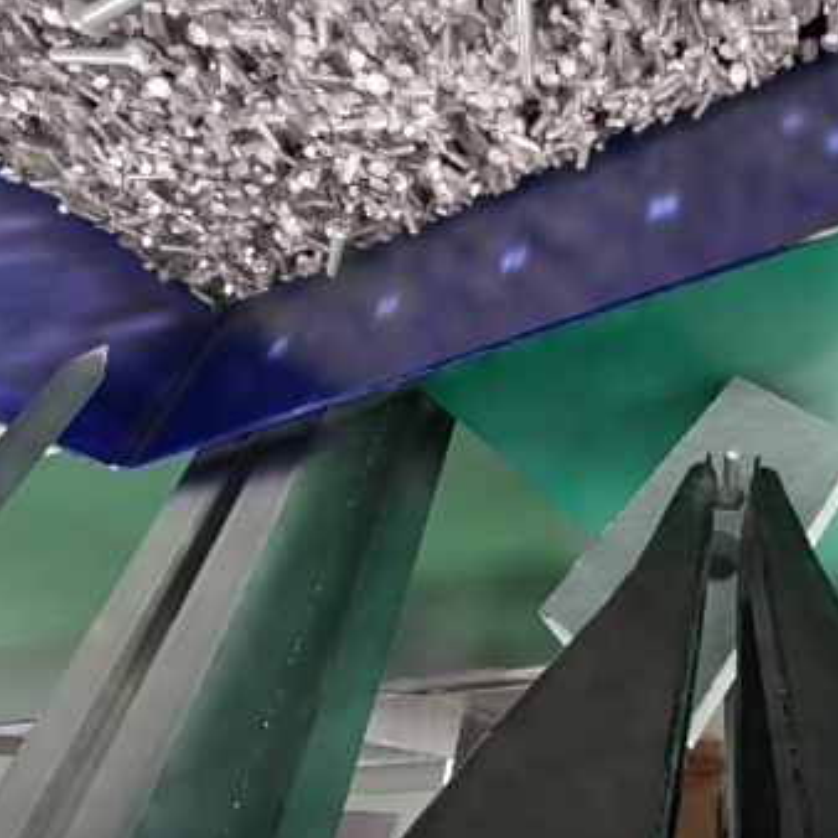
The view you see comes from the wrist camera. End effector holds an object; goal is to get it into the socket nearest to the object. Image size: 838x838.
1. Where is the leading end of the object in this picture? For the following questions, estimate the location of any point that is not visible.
[729, 502]
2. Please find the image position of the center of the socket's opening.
[717, 555]
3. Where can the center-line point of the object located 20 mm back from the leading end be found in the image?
[732, 447]
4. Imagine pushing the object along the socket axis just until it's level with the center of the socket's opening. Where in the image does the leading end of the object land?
[728, 548]
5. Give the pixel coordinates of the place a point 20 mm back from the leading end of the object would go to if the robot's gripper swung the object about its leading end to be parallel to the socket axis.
[730, 446]
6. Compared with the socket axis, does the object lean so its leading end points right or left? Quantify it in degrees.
Left, 1 degree
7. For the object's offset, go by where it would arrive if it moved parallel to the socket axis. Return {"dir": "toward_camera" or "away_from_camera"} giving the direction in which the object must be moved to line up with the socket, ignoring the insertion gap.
{"dir": "toward_camera"}
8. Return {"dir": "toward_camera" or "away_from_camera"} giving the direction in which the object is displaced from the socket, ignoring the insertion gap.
{"dir": "away_from_camera"}
